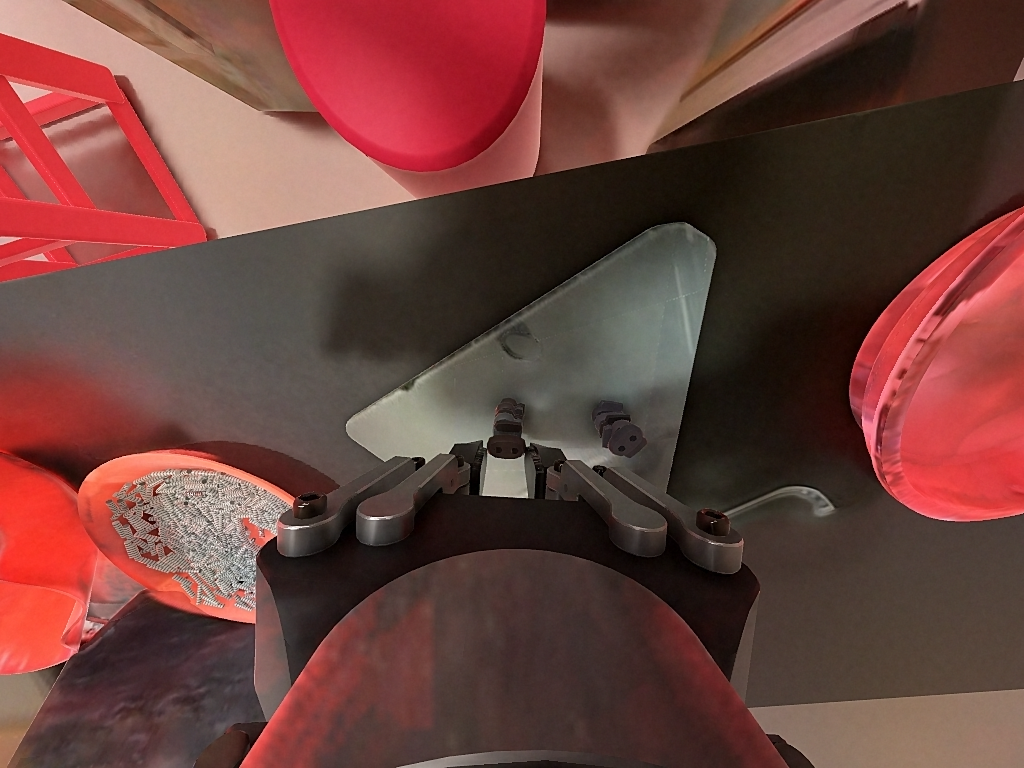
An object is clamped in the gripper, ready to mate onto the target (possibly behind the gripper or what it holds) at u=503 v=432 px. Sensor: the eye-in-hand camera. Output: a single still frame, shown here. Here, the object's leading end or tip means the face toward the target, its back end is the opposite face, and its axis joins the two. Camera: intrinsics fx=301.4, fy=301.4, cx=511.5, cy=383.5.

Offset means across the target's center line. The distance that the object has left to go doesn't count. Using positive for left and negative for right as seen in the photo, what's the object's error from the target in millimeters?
-1.9 mm
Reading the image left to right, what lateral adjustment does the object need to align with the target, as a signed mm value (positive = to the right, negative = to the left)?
-1.9 mm
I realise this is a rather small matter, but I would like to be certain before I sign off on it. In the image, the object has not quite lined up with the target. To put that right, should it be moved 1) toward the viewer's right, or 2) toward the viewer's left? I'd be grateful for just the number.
2
